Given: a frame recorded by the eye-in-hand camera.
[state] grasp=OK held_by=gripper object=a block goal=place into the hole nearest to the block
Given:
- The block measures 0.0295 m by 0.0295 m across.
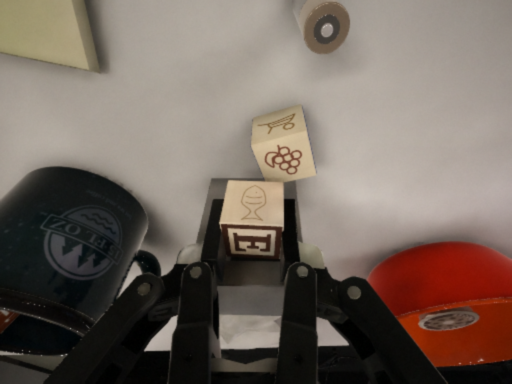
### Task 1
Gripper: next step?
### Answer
It's lined up and straight, so guide it straight in.
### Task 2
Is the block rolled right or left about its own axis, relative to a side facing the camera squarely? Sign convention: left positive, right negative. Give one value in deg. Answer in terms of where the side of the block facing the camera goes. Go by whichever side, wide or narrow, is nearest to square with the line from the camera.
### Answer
5
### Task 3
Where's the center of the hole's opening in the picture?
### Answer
(255, 236)
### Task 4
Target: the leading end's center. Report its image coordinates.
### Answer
(254, 235)
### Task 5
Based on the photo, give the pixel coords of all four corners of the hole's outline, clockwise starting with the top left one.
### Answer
(231, 215), (281, 216), (283, 261), (225, 260)
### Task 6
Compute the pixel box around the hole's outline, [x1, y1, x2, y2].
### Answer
[225, 215, 283, 261]
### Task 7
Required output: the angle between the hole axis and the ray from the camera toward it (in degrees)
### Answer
36°
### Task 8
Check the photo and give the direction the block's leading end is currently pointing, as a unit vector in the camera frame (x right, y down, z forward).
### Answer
[0.01, 0.70, 0.71]
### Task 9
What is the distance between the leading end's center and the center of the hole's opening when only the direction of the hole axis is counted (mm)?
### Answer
0.7 mm
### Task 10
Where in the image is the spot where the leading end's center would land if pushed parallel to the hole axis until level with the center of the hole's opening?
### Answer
(254, 236)
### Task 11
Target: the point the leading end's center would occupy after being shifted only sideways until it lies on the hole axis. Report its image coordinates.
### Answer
(255, 236)
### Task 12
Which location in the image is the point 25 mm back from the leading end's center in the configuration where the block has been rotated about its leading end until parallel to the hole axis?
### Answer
(253, 205)
